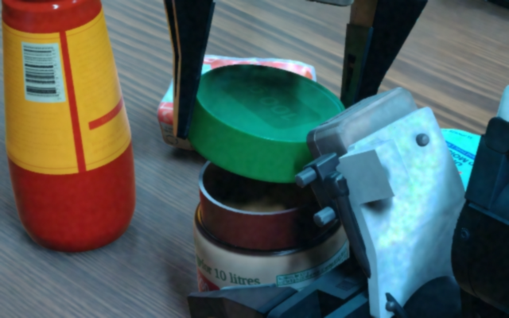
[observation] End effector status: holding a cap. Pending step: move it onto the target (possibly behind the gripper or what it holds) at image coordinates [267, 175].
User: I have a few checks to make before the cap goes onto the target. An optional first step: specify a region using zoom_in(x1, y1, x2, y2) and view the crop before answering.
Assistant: zoom_in(140, 0, 440, 300)
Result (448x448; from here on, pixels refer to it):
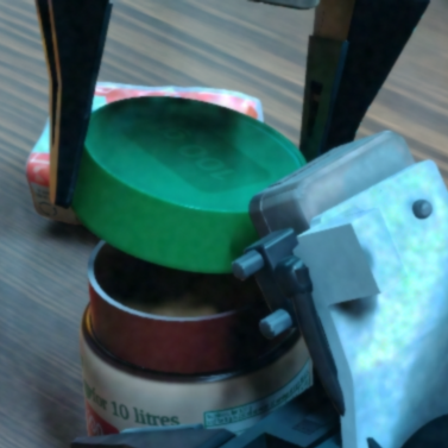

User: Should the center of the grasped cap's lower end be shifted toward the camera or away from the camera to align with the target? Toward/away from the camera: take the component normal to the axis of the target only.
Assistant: Toward

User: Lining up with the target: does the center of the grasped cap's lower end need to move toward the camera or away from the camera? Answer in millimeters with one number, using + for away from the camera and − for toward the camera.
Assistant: -11.5

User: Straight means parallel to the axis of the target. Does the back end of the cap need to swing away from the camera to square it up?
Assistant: No

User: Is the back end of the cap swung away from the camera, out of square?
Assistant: Yes

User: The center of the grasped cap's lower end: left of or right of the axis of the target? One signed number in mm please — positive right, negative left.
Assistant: -1.4

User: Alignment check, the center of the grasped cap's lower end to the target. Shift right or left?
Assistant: Right
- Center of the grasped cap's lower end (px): (182, 211)
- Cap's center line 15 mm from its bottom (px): (193, 166)
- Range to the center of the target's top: 76.1 cm
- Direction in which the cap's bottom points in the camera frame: [-0.20, 0.85, 0.49]
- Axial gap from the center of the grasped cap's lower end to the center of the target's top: 10.0 mm
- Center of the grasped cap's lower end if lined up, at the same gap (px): (188, 232)
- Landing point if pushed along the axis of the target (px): (184, 240)
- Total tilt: 15°
